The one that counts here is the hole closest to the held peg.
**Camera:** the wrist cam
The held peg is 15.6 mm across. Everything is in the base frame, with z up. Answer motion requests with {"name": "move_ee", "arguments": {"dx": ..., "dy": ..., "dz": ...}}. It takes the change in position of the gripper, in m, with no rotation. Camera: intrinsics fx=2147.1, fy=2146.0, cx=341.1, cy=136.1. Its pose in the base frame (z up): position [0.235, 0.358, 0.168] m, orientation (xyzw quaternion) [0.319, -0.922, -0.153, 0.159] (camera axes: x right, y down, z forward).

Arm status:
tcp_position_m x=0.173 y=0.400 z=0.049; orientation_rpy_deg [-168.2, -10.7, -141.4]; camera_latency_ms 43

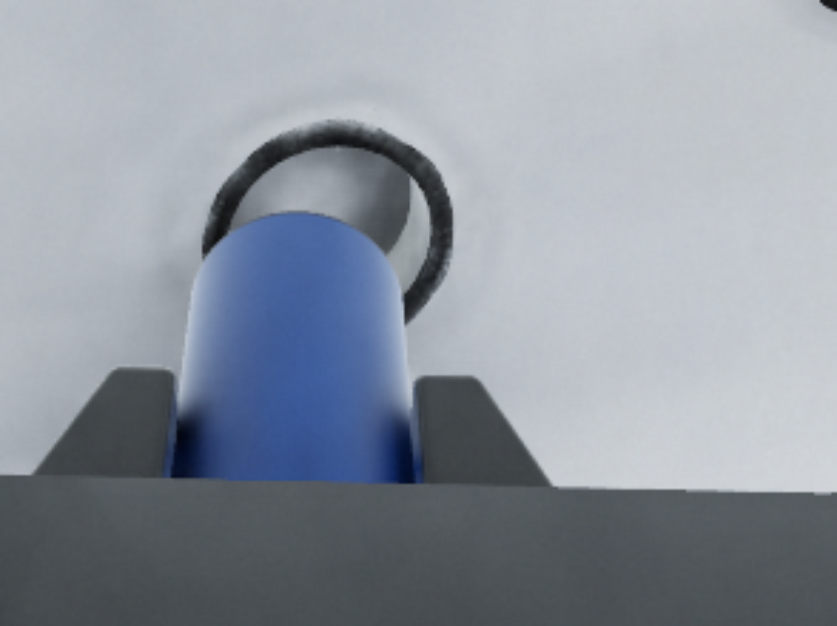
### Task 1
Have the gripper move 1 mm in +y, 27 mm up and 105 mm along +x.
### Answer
{"name": "move_ee", "arguments": {"dx": 0.105, "dy": 0.001, "dz": 0.027}}

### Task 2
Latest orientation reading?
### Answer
[-168.2, -10.7, -141.4]

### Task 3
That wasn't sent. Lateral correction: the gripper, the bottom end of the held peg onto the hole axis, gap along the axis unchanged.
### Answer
{"name": "move_ee", "arguments": {"dx": -0.006, "dy": -0.002, "dz": 0.000}}
